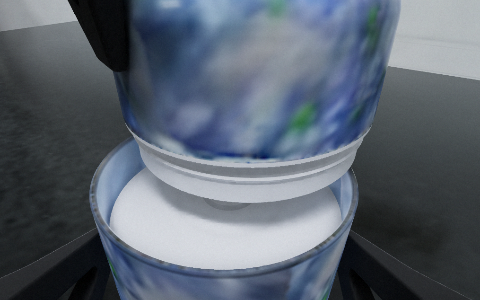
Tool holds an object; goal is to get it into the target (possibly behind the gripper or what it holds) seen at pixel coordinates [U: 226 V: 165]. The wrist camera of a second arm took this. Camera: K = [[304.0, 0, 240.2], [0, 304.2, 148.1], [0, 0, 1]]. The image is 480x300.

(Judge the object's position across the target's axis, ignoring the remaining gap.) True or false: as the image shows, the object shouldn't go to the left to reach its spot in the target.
False
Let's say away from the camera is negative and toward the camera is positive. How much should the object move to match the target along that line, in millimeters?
+18.3 mm
